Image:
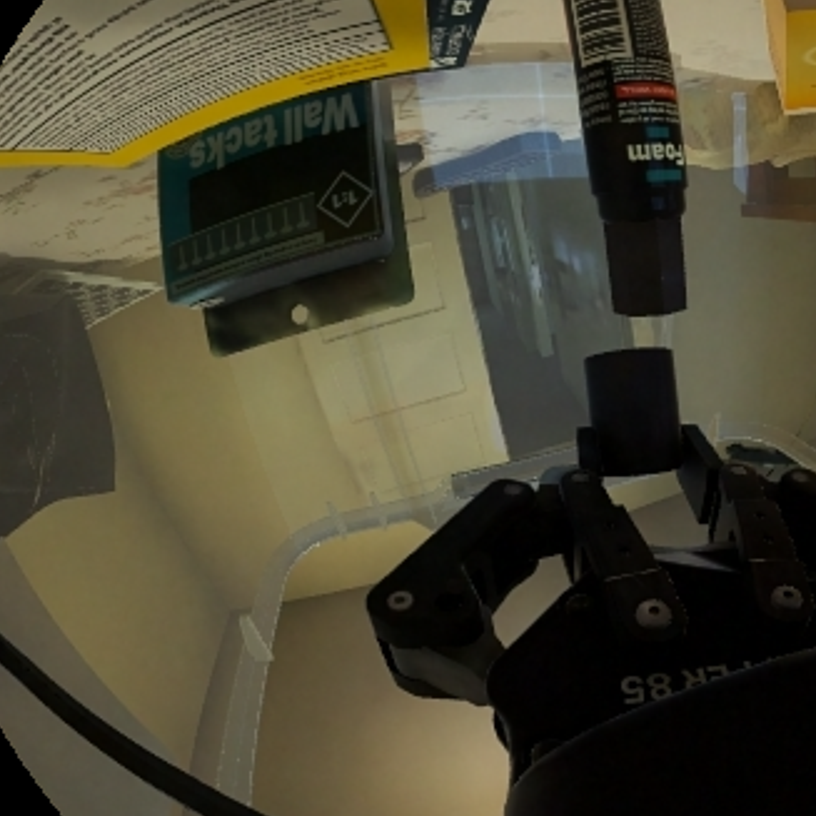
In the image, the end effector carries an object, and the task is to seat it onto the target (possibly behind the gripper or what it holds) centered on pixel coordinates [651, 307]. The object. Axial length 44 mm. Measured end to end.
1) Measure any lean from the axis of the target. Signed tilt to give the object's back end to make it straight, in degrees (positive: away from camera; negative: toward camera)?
+27.5°

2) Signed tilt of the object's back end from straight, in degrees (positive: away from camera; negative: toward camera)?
-27.5°

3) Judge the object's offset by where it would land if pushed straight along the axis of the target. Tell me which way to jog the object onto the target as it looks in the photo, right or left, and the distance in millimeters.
Right, 10.3 millimeters

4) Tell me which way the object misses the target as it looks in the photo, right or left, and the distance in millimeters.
Left, 10.3 millimeters

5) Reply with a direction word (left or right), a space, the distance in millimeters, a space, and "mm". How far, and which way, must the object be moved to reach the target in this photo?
right 10.3 mm

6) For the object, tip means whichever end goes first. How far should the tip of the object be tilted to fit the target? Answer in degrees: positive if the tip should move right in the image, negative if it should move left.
+2.2°

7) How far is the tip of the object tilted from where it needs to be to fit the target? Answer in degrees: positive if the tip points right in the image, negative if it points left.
-2.2°
